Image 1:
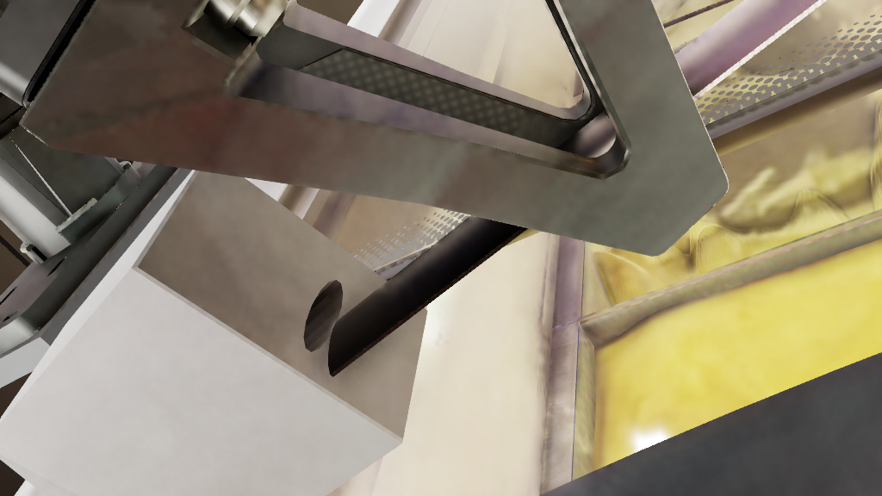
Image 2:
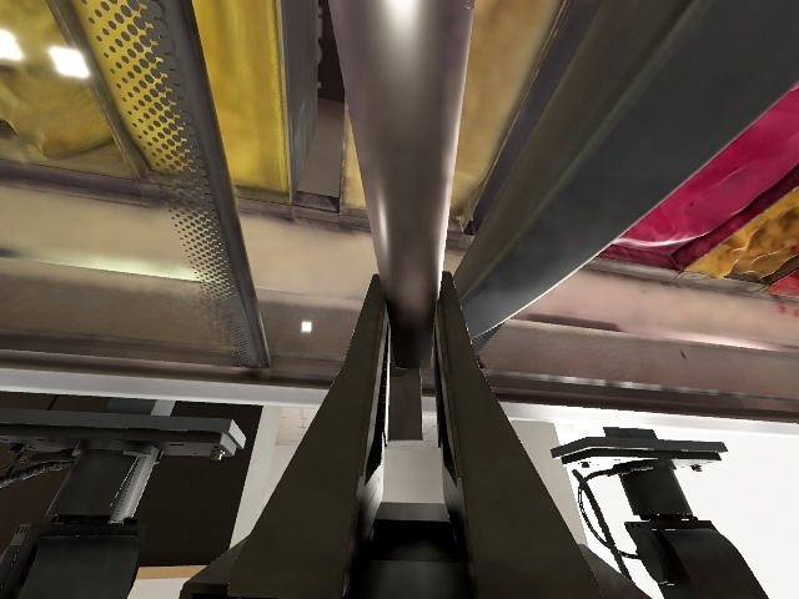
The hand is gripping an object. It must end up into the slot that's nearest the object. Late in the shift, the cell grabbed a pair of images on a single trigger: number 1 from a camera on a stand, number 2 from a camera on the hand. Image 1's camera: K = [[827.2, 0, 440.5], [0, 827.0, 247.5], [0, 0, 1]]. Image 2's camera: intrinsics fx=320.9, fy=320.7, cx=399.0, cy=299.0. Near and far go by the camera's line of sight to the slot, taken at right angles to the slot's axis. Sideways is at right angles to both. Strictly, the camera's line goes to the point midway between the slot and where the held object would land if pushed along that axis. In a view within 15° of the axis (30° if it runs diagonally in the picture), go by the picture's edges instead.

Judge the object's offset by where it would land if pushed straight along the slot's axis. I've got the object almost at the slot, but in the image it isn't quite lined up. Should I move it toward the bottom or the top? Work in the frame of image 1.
top
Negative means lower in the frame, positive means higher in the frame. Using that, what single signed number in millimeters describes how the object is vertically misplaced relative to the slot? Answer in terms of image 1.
-5.4 mm
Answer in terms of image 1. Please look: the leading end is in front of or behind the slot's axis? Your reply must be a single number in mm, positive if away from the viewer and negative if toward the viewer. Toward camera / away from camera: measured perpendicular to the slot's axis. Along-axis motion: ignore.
-8.3
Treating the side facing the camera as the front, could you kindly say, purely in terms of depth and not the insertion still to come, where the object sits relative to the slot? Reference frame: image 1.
In front of it
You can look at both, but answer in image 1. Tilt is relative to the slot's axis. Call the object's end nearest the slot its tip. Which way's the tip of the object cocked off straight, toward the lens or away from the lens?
Toward
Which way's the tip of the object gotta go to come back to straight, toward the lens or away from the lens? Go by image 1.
Away
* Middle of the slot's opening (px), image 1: (324, 314)
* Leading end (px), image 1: (336, 346)
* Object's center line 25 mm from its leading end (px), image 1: (454, 255)
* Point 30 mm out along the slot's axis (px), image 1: (436, 214)
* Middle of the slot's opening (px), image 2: (391, 370)
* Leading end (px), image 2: (413, 365)
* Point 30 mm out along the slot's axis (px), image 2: (404, 359)
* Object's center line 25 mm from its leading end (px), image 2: (412, 346)
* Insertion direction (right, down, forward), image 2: [-0.19, 0.36, 0.91]
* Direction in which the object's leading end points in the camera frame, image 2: [0.05, 0.49, 0.87]
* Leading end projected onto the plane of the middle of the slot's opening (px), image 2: (410, 367)
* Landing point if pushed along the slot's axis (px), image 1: (320, 360)
